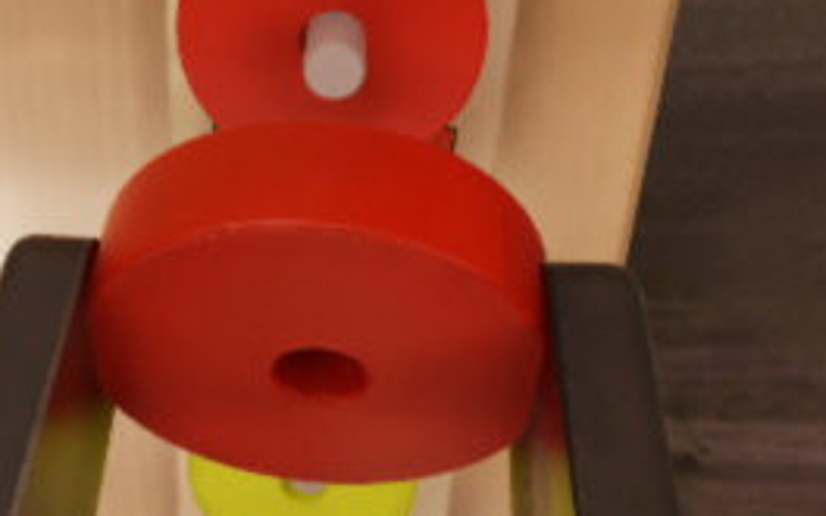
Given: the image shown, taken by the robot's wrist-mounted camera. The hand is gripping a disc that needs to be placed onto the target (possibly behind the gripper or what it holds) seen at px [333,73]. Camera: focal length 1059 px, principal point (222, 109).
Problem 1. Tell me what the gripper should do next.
Swing the disc's tail end 19.3° towards the camera, pivoting on its leading end. Move the disc 4 mm towards the camera. Then push it straight on.

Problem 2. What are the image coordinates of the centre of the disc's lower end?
(319, 269)

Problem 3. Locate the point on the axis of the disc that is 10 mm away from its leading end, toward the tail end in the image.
(310, 373)

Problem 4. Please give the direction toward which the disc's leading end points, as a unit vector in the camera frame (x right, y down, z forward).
[0.13, -0.70, 0.70]

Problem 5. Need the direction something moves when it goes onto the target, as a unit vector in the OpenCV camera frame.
[0.12, -0.43, 0.89]

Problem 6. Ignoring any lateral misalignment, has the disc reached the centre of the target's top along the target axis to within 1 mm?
no

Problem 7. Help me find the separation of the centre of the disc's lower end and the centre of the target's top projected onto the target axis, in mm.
32

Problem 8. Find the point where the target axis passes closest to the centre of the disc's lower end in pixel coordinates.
(324, 229)

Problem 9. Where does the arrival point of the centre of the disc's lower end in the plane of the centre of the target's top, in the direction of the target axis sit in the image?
(329, 106)
